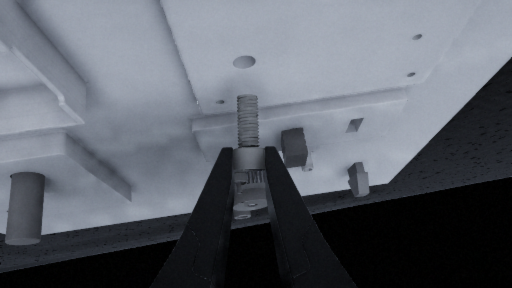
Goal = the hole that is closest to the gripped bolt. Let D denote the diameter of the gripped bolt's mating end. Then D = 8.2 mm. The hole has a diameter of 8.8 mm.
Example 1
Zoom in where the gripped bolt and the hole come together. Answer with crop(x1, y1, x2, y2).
crop(180, 30, 330, 180)
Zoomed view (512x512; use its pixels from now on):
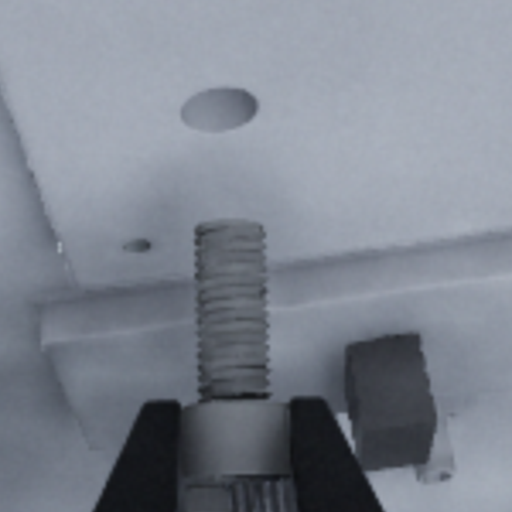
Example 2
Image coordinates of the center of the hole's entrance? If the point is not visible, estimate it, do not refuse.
[219, 111]
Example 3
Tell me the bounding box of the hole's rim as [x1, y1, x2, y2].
[181, 88, 256, 133]
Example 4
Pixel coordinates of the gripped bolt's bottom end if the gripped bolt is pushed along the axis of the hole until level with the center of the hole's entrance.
[213, 117]
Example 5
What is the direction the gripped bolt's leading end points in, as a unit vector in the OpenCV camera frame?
[-0.03, -0.99, 0.13]
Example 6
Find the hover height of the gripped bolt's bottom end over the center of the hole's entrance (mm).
14.9
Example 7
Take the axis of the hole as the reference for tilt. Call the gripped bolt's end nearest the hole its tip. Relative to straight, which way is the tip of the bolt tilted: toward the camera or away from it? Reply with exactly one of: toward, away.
toward
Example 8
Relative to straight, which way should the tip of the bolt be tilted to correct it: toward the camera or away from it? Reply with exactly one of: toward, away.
away
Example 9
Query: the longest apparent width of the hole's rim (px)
76
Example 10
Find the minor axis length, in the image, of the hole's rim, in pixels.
44
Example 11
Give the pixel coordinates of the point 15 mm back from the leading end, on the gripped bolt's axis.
[233, 360]
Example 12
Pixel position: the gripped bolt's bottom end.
[230, 228]
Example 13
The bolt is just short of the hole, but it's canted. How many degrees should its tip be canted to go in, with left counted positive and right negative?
+7°
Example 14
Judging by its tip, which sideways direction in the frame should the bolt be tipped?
Left
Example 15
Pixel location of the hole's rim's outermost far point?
[222, 133]
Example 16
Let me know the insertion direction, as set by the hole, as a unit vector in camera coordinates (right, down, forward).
[-0.14, -0.91, 0.38]
